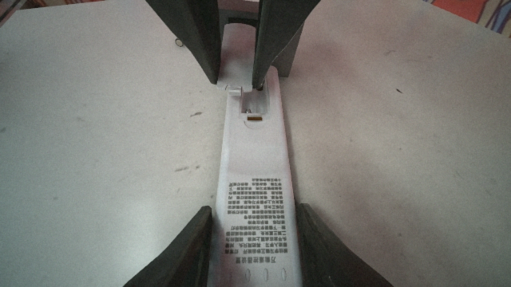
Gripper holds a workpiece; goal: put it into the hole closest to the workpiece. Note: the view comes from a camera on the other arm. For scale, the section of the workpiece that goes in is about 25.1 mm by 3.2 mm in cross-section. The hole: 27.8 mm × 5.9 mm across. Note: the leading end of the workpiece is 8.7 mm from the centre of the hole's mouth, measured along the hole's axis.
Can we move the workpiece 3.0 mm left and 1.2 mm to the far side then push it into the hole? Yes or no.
No. That move goes the wrong way. Tilt the workpiece's rear end 16° to the near side, pivoting on its leading end. Move the workpiece 3.0 mm right and 1.2 mm to the far side. Then push it straight in.
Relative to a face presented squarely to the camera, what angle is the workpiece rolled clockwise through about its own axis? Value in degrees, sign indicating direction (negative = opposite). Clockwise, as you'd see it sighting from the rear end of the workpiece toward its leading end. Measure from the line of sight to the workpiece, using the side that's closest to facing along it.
-6
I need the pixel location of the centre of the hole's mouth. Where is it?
[244, 22]
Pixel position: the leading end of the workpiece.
[240, 24]
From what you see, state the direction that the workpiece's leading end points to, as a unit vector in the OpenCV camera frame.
[0.05, -0.96, 0.27]
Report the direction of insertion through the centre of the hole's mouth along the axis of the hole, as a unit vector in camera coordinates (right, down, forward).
[0.01, -0.85, 0.52]
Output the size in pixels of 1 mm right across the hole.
1.2
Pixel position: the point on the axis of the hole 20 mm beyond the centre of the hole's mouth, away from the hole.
[243, 34]
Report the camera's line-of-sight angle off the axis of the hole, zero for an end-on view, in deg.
22
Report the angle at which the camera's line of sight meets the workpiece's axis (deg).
39
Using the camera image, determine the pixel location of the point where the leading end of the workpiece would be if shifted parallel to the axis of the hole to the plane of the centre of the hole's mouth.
[241, 20]
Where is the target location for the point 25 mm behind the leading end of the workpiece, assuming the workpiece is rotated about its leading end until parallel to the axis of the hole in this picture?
[238, 40]
